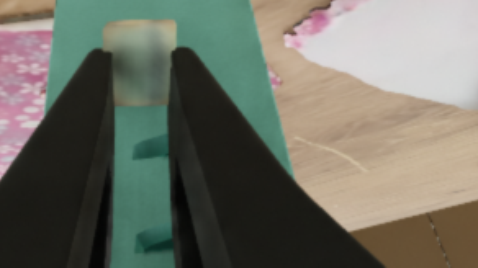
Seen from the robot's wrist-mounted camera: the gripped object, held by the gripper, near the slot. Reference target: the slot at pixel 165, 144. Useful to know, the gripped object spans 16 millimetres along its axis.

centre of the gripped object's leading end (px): (139, 103)
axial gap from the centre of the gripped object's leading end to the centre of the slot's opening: 35.4 mm
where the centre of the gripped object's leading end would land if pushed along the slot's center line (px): (168, 190)
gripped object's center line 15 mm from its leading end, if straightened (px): (120, 45)
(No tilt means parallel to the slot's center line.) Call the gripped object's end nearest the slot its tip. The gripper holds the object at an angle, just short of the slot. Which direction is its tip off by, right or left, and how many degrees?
Left, 12 degrees
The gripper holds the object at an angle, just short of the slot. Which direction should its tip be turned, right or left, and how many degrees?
Right, 12 degrees
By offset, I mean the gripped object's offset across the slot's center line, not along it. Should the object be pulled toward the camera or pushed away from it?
pushed
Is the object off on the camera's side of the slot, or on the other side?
the camera's side
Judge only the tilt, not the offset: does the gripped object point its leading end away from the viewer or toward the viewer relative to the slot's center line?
toward
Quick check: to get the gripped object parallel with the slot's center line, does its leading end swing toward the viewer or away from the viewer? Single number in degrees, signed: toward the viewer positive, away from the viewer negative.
-10
